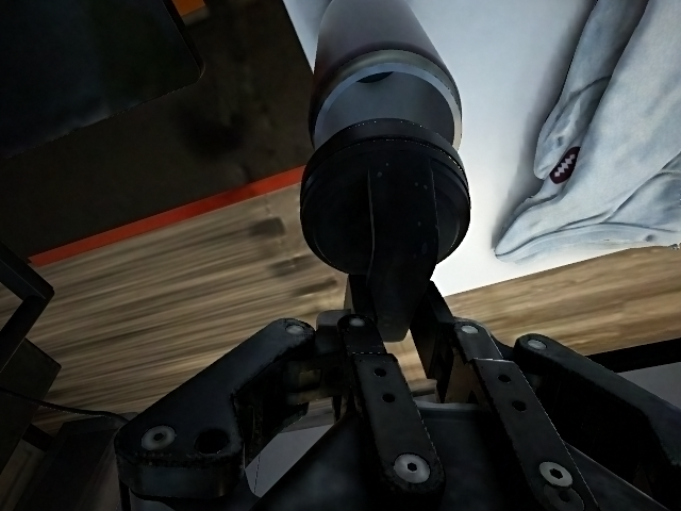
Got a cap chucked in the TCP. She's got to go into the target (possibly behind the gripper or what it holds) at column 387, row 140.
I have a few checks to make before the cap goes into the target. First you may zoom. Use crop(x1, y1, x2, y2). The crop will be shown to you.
crop(160, 0, 550, 390)
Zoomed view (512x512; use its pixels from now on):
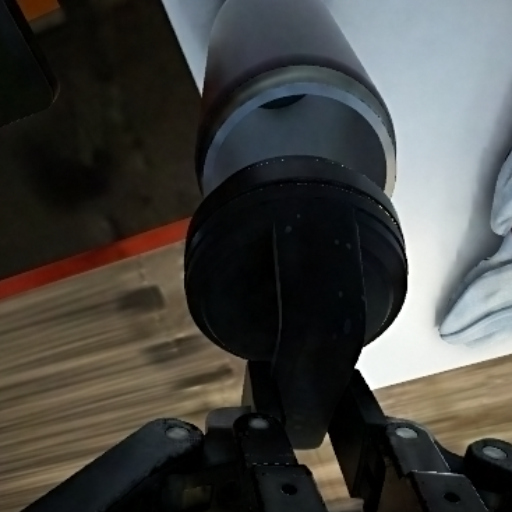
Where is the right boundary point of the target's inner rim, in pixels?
[387, 166]
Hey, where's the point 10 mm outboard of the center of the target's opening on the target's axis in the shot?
[300, 196]
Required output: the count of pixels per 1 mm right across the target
2.5
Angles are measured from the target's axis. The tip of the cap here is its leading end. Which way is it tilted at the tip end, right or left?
right
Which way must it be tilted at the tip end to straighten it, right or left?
left
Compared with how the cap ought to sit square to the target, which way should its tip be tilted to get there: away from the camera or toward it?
Away from the camera
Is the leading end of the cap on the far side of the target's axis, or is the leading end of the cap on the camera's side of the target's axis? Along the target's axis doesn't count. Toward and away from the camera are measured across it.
far side
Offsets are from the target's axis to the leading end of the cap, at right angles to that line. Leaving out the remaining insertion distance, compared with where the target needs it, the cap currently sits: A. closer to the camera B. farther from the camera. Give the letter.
B
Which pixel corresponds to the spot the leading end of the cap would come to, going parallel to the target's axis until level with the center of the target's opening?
[285, 201]
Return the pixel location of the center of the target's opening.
[298, 184]
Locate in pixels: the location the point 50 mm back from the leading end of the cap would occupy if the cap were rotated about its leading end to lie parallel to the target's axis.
[303, 321]
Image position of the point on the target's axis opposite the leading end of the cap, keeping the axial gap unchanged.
[305, 218]
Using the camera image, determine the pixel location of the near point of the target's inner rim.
[284, 95]
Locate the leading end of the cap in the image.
[290, 237]
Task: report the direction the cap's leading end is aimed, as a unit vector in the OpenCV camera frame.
[0.01, -0.77, 0.64]
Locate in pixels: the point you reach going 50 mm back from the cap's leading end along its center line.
[298, 341]
